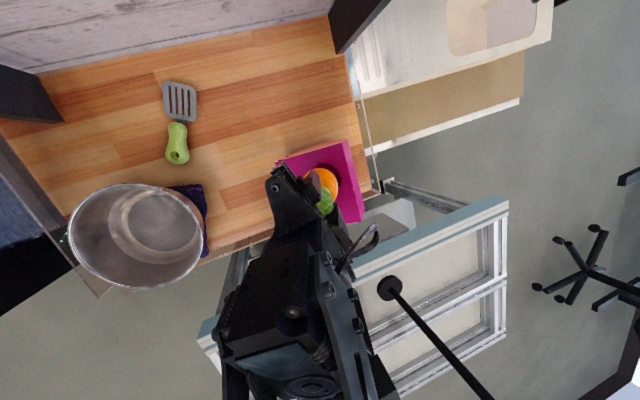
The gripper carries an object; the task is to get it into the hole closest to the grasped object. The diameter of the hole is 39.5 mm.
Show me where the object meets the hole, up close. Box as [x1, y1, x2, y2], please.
[280, 140, 380, 240]
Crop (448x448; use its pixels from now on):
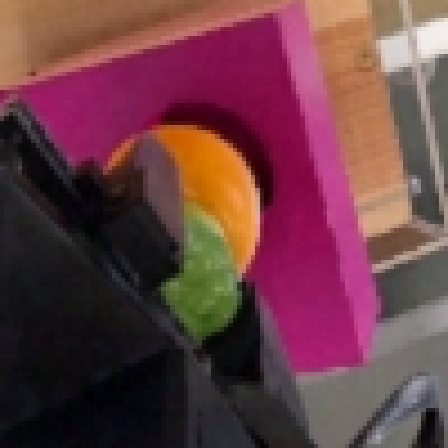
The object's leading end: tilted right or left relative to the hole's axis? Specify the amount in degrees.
13° left
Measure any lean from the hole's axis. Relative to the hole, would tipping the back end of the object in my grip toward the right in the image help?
No
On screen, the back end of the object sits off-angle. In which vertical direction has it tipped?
Down
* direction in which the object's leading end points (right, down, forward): [0.05, -0.50, 0.86]
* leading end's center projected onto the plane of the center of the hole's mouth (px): [195, 180]
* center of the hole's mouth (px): [197, 179]
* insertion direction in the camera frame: [0.28, -0.36, 0.89]
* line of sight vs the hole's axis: 22°
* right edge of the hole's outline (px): [275, 186]
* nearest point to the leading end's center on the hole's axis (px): [181, 197]
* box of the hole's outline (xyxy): [123, 101, 273, 253]
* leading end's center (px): [178, 197]
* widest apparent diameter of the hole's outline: 157 px
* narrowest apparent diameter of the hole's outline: 144 px
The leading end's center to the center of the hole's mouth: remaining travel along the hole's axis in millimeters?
Can't tell exactly at this size: probably 0 to 21 mm. A closer look would settle it.
